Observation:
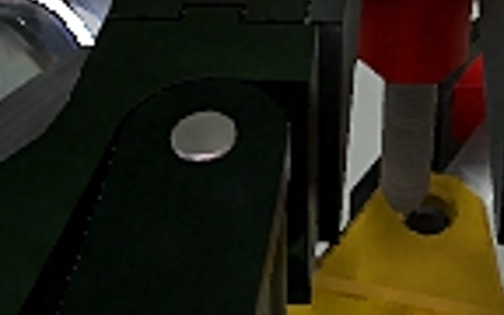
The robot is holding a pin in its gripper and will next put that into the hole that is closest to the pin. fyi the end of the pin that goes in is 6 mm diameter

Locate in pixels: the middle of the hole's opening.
x=427, y=211

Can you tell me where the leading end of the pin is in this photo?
x=404, y=197

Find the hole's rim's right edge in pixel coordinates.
x=452, y=213

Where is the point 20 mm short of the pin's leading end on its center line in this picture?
x=410, y=81

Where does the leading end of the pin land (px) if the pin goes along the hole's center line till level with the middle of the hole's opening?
x=399, y=259

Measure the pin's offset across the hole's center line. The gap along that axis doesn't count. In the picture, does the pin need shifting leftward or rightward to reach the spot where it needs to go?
It needs shifting rightward.

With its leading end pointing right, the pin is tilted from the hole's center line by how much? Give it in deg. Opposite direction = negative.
+1

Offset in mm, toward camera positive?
7.5 mm

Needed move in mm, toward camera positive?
-7.5 mm

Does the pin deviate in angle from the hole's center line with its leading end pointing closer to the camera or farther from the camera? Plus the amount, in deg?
3° farther
